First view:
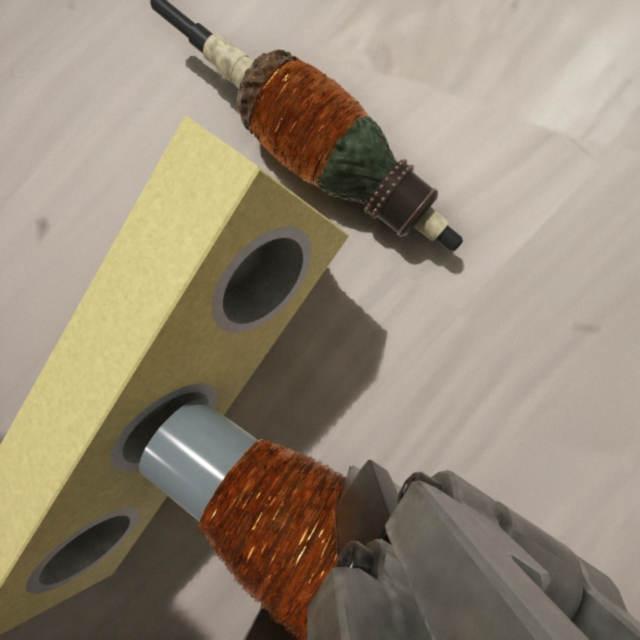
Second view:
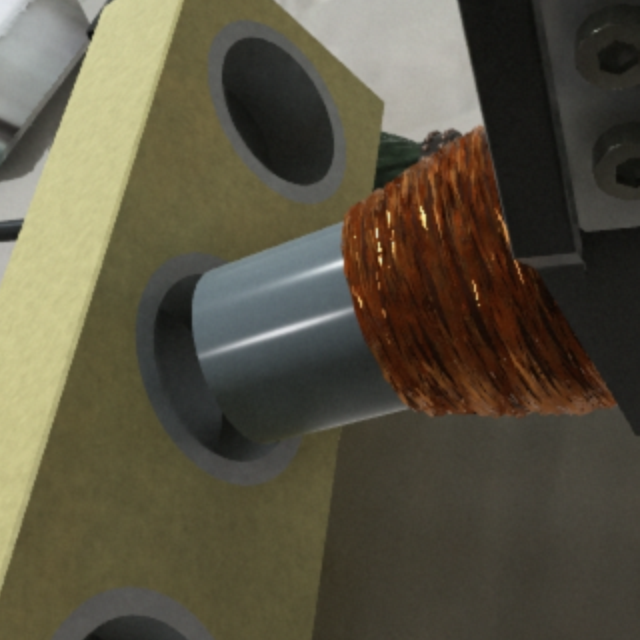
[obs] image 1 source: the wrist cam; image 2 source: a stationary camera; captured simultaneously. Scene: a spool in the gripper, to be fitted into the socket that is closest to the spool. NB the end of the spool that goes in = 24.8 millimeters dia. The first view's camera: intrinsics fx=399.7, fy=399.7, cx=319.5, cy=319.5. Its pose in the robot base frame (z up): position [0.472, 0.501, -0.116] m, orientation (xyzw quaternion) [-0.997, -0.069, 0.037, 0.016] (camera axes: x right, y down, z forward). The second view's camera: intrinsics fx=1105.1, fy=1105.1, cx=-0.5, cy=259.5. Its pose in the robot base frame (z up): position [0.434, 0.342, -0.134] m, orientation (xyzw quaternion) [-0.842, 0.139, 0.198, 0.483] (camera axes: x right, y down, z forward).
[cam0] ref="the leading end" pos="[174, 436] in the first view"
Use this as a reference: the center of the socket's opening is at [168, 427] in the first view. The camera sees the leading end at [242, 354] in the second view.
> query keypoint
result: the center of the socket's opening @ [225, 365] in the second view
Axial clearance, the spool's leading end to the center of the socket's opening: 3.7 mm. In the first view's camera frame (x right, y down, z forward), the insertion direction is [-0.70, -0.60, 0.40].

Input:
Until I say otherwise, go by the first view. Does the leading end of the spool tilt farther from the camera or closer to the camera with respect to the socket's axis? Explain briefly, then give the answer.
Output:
If it were straight, the spool would be seen about 65° from end-on
It's seen about 69° from end-on
Its tail end leans 69 - 65 = 4° farther from the camera, so its leading end points closer to the camera
Answer: Closer

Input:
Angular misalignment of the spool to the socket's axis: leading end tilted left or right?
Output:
Left

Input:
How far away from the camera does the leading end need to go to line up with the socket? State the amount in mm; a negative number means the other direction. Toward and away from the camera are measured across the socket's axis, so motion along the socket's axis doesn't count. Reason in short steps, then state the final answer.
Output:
The first view: leading end at [174, 436], socket at [168, 427]
The second view: leading end at [242, 354], socket at [225, 365]
Let g be the gap along the axis, d the offset away from the first view's camera, and s the offset to the right in the first view
s ≈ -0.2 mm
In the first view it looks 3.0 mm out along the axis: 0.89 g + 0.45 d = 3.0
In the second view it looks -0.6 mm across the axis (down is positive): 1.0 d - 0.09 s = -0.6
Solving: g = 3.7 mm, d = -0.6 mm
Answer: 0.6
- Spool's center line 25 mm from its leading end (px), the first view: [243, 489]
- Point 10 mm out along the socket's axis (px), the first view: [188, 452]
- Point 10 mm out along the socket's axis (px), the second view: [280, 345]
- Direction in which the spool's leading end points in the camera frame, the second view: [-0.74, 0.32, 0.59]
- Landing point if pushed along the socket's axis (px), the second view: [223, 361]
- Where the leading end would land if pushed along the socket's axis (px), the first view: [167, 427]
